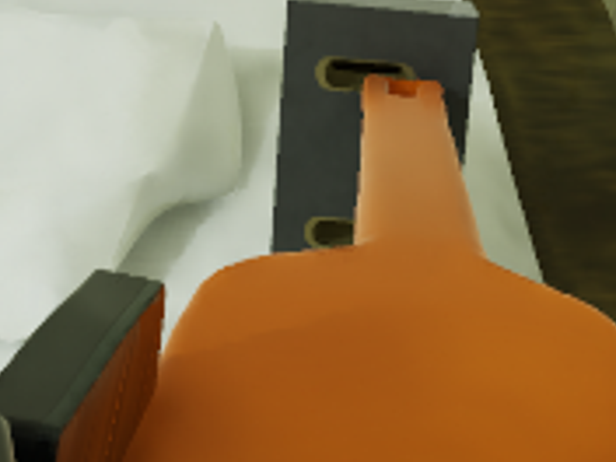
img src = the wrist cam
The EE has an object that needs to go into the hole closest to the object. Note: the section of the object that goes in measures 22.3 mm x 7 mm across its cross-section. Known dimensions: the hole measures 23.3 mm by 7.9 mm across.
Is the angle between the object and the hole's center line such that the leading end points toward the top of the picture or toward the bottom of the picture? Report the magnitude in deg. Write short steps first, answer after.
Leading end at (402, 88)
50 mm back along its center line: (405, 123)
If it were straight, that would be at (404, 126)
The difference has a component of 2.7 px toward the top of the picture
At about 4.04 px/mm, that's 2.7 / 4.04 = 0.7 mm
Its tail end leans asin(0.7 / 50) = 1° that way, so its leading end points toward the bottom of the picture
Answer: 1° down

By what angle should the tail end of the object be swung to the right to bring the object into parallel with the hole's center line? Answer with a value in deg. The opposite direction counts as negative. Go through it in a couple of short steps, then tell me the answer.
Leading end at (402, 88)
50 mm back along its center line: (405, 123)
If it were straight, that would be at (404, 126)
The difference has a component of 0.3 px to the right
At about 4.13 px/mm, that's 0.3 / 4.13 = 0.1 mm
Its tail end leans asin(0.1 / 50) = 0° that way
Answer: 0

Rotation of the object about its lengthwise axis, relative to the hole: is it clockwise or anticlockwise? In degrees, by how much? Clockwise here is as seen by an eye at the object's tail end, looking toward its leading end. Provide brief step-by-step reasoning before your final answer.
Across its leading end, its midline runs from (364, 84) to (441, 92)
Matched to the hole, that would run from (364, 84) to (441, 91)
So it's rolled about 1° clockwise
Answer: 1° clockwise

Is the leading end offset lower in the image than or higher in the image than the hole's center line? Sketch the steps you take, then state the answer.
Leading end at (402, 88), hole at (365, 76)
Gap along the axis ≈ 1.6 mm
Pushed straight in, it lands at (402, 87)
Its miss has a component of 10.9 px toward the bottom of the picture
Scale that way ≈ 3.5 px/mm
Offset = 10.9 / 3.5 = 3.1 mm
Answer: lower

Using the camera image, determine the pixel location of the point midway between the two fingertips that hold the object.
(421, 408)

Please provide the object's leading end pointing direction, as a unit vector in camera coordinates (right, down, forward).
[-0.03, -0.24, 0.97]

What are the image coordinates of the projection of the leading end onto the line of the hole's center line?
(365, 77)
